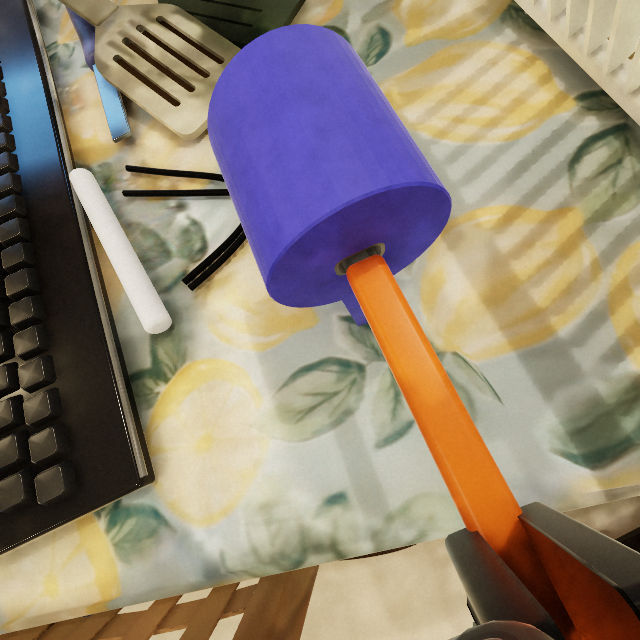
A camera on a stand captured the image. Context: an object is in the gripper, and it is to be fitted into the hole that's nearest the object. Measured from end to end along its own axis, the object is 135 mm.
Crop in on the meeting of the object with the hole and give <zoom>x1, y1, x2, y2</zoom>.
<zoom>270, 210, 460, 400</zoom>
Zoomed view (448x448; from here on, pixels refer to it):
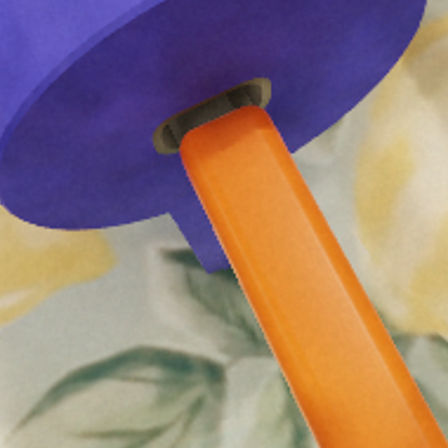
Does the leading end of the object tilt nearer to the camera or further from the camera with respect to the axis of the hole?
further
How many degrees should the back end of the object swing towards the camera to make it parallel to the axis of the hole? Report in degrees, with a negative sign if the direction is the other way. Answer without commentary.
-5
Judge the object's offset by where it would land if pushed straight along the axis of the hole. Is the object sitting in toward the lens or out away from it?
in
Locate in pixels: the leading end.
(217, 125)
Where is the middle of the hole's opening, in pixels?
(212, 117)
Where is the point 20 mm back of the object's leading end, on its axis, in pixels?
(293, 274)
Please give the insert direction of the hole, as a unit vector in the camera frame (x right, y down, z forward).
[-0.38, -0.88, 0.30]
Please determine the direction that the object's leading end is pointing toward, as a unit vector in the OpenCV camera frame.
[-0.36, -0.86, 0.37]
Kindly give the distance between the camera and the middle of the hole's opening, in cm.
9.1 cm
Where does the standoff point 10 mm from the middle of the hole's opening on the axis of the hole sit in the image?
(248, 189)
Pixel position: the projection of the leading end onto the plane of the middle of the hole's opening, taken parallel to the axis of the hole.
(211, 112)
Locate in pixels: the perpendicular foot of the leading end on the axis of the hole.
(218, 130)
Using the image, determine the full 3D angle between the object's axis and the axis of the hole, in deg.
5
